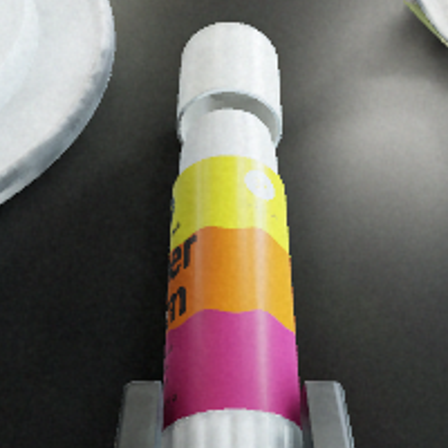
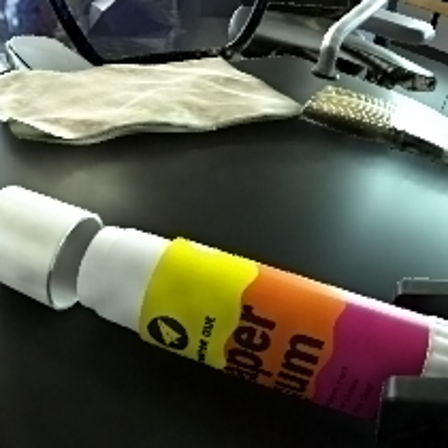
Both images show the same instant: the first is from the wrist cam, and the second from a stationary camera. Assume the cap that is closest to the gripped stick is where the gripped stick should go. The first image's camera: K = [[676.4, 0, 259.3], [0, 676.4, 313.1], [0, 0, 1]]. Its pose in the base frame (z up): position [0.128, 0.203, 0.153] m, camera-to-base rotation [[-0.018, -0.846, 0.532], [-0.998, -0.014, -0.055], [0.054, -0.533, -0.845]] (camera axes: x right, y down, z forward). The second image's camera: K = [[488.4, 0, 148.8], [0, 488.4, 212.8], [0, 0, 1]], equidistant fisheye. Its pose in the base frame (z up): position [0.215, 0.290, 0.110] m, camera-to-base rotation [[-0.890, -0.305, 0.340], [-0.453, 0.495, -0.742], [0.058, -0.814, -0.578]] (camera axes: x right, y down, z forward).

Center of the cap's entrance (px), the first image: (229, 130)
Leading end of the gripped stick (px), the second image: (97, 265)
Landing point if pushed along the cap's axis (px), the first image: (228, 124)
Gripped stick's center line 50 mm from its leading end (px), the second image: (267, 325)
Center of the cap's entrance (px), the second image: (77, 262)
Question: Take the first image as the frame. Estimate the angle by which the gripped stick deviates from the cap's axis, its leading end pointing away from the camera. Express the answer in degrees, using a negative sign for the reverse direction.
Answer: 1
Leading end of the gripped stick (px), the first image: (228, 142)
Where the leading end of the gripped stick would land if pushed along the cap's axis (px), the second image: (77, 257)
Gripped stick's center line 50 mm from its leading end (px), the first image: (230, 287)
